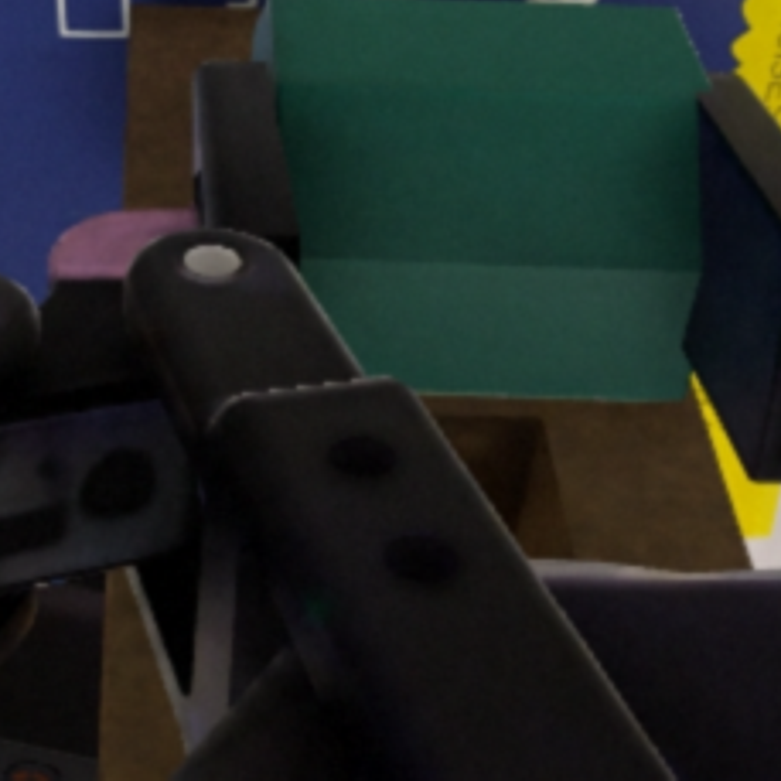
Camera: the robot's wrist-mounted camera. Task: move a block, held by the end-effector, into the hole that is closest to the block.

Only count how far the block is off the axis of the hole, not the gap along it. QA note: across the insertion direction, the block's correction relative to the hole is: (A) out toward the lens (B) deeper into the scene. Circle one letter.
A
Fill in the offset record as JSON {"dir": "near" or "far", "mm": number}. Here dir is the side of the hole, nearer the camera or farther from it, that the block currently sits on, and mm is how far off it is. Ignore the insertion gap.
{"dir": "far", "mm": 9}
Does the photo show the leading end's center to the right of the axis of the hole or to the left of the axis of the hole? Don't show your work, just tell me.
Right
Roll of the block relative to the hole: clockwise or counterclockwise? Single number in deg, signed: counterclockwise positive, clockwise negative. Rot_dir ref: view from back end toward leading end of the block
1
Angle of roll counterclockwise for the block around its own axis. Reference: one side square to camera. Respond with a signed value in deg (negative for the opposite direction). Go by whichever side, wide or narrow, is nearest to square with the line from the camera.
14
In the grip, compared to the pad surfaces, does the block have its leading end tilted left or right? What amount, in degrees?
Left, 1 deg
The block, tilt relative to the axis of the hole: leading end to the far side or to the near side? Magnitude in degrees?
Near side, 1 deg
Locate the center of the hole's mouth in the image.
(380, 545)
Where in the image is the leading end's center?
(431, 342)
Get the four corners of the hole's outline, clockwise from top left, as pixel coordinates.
(187, 406), (543, 417), (609, 710), (188, 696)
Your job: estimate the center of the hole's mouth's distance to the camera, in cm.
20.1 cm
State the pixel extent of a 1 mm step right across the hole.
9.3
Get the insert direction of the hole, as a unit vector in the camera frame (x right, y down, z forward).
[-0.02, 0.81, 0.59]
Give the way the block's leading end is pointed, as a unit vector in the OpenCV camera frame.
[-0.04, 0.82, 0.57]
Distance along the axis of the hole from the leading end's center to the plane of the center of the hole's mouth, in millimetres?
22 mm
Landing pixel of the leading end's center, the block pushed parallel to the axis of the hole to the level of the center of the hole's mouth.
(407, 485)
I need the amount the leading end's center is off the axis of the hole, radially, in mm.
9 mm
